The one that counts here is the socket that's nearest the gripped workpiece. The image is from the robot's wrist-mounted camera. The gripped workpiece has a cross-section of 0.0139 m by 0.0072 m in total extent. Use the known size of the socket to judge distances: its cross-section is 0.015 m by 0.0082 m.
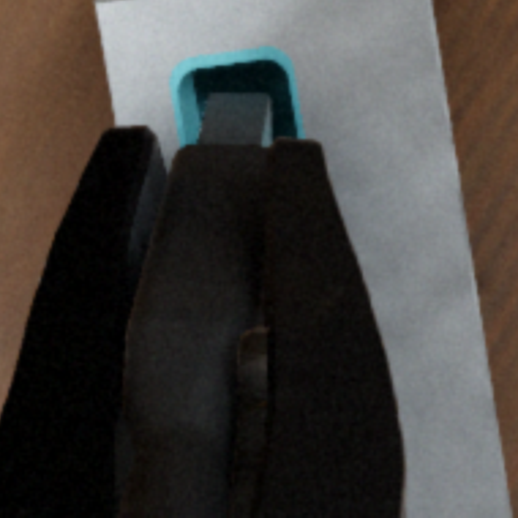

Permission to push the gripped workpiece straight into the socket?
No. Tilt the gripped workpiece's rear end 10 deg closer to the camera, pivoting on its leading end. Roll it 9 deg counterclockwise, as seen from its rear end. Then slide it straight in.
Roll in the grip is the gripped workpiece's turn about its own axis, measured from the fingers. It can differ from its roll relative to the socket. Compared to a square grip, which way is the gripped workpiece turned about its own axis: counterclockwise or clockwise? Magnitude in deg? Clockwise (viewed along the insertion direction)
1 deg counterclockwise
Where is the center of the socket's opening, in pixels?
[245, 163]
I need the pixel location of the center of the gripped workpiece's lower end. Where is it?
[241, 170]
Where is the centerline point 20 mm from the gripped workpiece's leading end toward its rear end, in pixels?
[215, 308]
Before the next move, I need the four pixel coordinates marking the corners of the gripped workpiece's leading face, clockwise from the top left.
[208, 92], [270, 93], [273, 247], [212, 246]
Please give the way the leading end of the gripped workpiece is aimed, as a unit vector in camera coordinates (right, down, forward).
[0.12, -0.28, 0.95]
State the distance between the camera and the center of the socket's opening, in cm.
14.5 cm
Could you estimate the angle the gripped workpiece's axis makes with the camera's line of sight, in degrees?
25
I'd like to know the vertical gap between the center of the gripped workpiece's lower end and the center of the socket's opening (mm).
2
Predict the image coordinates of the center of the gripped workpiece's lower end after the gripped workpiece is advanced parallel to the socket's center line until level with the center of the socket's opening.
[242, 162]
